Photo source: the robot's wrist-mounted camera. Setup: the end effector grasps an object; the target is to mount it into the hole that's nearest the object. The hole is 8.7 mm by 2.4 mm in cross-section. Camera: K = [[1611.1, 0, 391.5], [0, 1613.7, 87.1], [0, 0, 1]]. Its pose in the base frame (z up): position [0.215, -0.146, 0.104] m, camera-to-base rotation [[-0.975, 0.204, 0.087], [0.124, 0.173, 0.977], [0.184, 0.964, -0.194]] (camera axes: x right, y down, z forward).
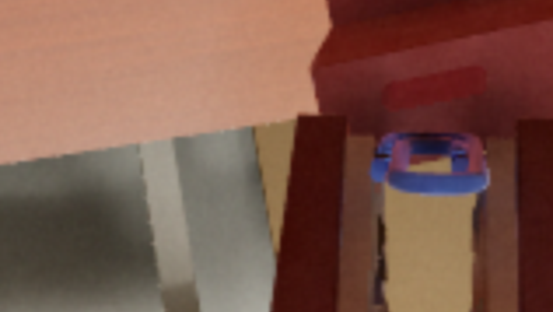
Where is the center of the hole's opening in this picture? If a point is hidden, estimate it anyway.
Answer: (434,88)

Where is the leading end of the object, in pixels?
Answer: (431,138)

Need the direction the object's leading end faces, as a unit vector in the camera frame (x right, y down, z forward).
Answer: [0.03, -0.07, 1.00]

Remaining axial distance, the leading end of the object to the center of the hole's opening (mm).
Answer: Unclear from nearly end-on: probably 0 to 8 mm. A side view would help.

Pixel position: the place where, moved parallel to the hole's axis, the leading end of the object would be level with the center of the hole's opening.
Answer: (432,130)

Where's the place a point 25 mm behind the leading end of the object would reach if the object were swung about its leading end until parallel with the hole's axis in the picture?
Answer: (426,220)

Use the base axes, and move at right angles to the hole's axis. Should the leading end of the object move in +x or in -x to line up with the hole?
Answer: -x

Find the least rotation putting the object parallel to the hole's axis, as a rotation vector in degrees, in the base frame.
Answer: [-6, 1, 1]

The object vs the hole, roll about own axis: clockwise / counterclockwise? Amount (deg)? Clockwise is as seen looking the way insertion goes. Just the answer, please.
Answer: Clockwise, 13 deg

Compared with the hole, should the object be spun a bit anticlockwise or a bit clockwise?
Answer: anticlockwise

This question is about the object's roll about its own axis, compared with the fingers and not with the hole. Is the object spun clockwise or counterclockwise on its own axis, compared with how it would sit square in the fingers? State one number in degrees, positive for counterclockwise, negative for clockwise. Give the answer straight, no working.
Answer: -1

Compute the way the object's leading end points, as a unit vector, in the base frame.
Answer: [0.04, 0.97, -0.25]

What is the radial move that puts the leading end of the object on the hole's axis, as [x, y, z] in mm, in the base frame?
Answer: [-0.9, -1.2, -3.1]

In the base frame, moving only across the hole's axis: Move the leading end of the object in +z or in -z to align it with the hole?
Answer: -z

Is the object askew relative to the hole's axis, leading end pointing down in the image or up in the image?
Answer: Down

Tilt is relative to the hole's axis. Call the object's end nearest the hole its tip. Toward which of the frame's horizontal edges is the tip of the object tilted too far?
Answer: Toward the bottom edge

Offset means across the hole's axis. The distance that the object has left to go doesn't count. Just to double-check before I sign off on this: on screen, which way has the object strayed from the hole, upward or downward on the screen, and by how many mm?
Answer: Downward, 3.5 mm

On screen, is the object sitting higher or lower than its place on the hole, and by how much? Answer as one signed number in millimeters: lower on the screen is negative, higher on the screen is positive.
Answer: -3.5 mm
